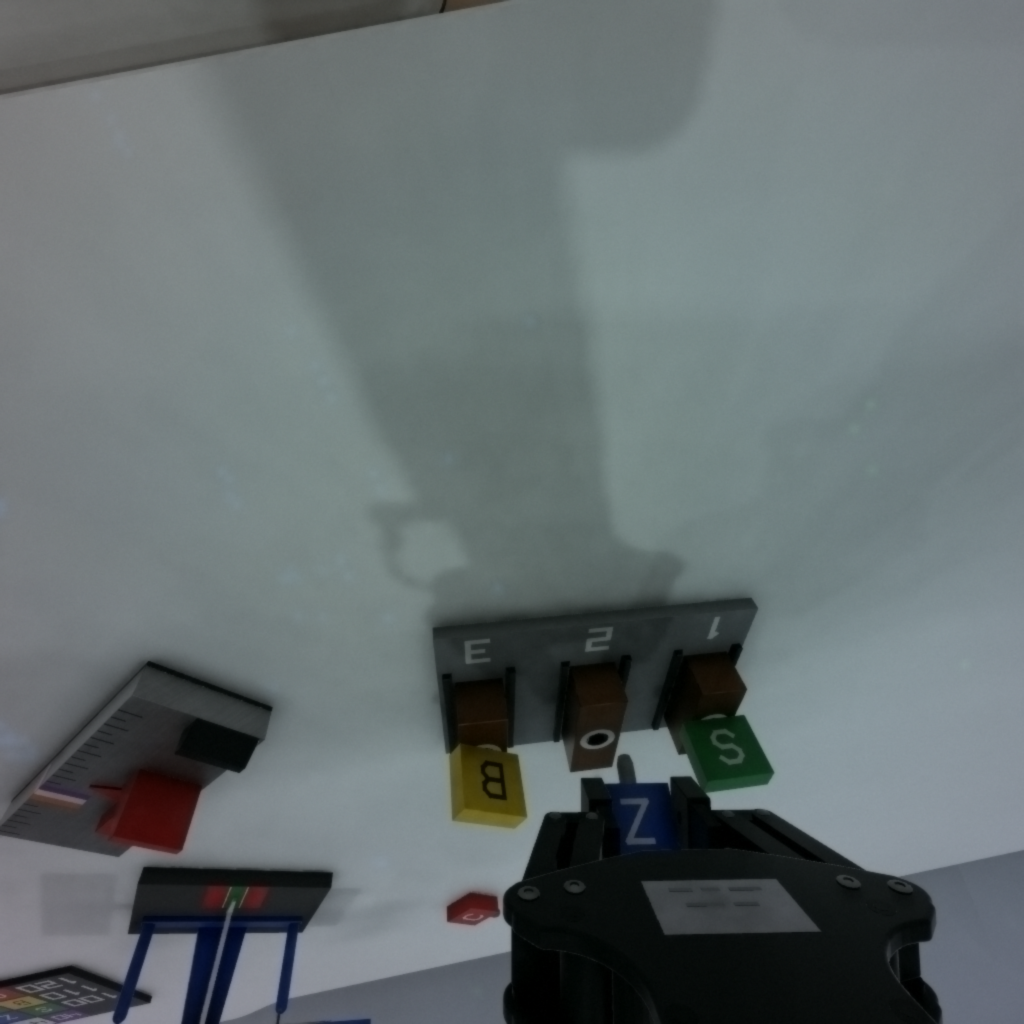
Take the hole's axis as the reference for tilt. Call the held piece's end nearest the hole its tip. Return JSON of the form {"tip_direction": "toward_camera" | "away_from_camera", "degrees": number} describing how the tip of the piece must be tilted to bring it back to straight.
{"tip_direction": "away_from_camera", "degrees": 4}

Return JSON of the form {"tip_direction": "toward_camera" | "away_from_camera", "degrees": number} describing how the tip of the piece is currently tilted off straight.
{"tip_direction": "toward_camera", "degrees": 4}

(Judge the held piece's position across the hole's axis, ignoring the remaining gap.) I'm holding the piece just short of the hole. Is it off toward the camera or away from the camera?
It's off toward the camera.

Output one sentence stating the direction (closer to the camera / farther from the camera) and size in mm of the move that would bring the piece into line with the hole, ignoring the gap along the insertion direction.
Move it 7.3 mm farther from the camera.

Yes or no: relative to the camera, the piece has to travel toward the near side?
No

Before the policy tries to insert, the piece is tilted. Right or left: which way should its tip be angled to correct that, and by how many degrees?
Left, 8 degrees

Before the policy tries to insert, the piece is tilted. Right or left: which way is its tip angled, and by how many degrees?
Right, 8 degrees

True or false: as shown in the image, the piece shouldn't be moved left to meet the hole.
False

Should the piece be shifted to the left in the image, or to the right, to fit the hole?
It should be shifted to the left.
